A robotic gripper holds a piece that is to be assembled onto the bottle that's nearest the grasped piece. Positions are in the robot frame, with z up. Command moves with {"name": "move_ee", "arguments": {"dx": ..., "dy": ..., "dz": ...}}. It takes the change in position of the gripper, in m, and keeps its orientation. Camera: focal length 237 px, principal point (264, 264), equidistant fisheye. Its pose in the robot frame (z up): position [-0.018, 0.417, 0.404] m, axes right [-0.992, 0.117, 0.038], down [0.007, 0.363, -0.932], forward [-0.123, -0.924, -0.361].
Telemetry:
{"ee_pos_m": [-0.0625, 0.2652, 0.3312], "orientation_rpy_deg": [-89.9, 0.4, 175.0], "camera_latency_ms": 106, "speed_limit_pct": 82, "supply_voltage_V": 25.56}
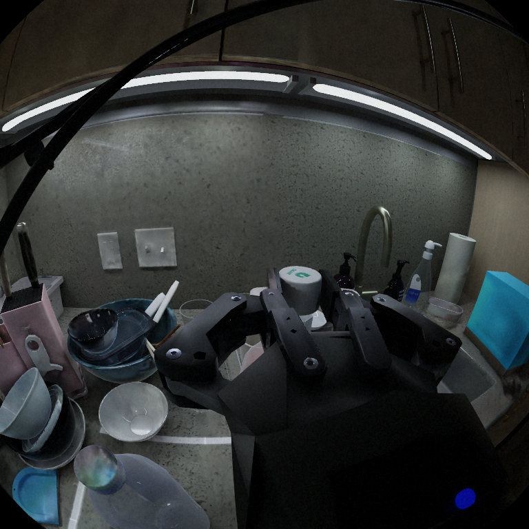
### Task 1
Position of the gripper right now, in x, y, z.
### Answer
[-0.0625, 0.2652, 0.3312]
